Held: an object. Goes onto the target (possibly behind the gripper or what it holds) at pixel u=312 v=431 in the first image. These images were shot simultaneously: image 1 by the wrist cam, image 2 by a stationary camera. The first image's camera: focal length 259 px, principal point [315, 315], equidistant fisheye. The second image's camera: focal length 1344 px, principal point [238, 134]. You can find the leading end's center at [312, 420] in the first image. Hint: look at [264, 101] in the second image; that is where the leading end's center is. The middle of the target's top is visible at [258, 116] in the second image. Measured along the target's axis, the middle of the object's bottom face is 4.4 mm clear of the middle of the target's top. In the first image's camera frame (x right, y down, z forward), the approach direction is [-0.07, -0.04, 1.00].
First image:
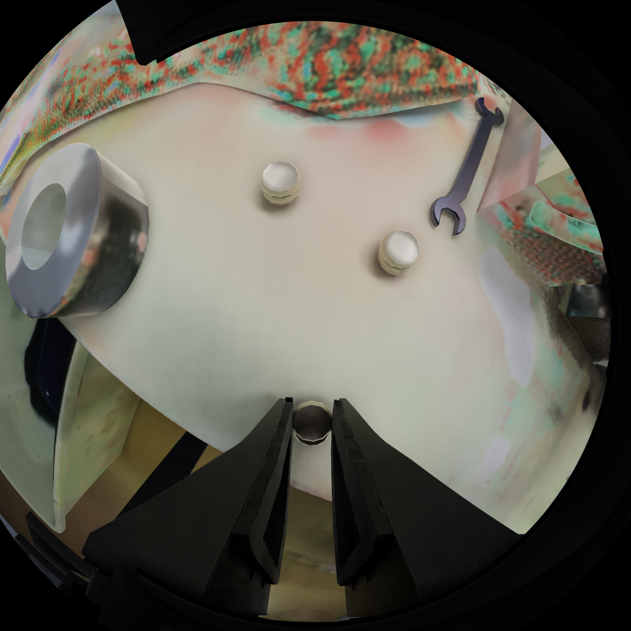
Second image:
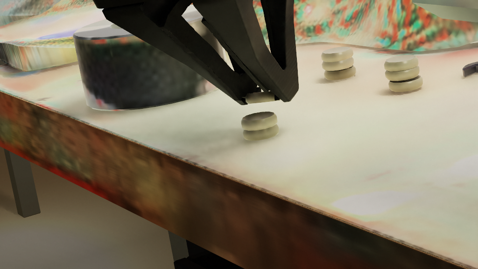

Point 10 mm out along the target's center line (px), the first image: [313, 442]
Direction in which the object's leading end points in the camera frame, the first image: [-0.02, 0.16, 0.99]
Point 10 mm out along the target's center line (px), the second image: [254, 94]
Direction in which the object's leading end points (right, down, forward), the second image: [0.11, 0.99, 0.04]
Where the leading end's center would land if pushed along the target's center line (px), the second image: [266, 111]
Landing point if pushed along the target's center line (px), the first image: [311, 415]

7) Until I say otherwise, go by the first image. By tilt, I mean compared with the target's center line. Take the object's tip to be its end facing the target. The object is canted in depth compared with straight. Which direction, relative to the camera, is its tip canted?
Away from the camera

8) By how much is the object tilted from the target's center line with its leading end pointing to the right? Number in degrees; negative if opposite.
1.8

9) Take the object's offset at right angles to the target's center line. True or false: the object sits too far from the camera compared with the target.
False
